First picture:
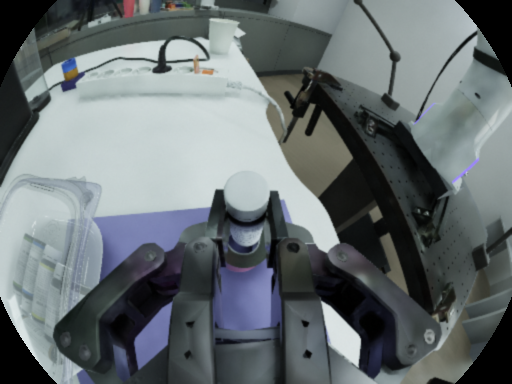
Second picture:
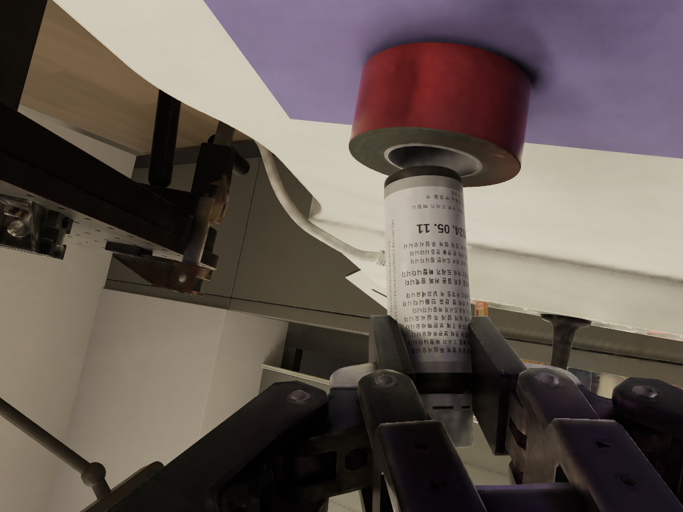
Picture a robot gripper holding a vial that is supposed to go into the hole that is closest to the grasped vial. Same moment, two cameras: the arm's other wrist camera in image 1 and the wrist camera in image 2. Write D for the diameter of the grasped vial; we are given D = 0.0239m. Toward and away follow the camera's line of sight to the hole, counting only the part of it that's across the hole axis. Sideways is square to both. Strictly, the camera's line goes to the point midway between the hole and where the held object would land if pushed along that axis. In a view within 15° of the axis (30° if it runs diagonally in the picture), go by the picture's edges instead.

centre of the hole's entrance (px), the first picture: [243, 237]
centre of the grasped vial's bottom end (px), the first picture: [246, 233]
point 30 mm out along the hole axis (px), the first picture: [250, 223]
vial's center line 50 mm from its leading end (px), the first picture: [246, 211]
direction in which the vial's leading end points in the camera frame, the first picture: [-0.05, 0.45, 0.89]
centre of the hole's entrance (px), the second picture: [432, 162]
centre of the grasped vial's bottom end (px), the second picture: [422, 178]
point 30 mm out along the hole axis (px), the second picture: [416, 258]
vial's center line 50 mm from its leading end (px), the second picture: [430, 342]
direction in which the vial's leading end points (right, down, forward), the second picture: [-0.01, -0.97, 0.24]
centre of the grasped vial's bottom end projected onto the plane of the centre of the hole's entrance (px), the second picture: [424, 163]
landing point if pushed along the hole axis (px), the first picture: [245, 234]

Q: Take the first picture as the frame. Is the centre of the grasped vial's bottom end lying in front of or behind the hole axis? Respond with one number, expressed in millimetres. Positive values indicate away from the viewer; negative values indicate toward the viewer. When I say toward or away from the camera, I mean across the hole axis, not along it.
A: 3.3

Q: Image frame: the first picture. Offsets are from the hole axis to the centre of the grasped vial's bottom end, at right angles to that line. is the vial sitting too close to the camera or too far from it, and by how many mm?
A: too far from the camera, 3.3 mm

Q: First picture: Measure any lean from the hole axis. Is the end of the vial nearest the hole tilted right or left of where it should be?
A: right

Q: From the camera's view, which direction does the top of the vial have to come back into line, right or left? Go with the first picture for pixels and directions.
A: Right

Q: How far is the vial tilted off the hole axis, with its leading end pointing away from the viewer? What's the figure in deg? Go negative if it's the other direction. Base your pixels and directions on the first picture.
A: 11

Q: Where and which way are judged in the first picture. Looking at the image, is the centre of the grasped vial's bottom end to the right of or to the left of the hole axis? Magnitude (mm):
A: right, 0.5 mm

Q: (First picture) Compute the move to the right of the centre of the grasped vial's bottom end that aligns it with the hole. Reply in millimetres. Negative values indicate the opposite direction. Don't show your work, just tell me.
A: -0.5

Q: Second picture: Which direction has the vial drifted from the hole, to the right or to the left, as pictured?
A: It has drifted to the left.

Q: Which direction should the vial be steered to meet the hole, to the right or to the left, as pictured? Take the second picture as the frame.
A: It should be steered to the right.
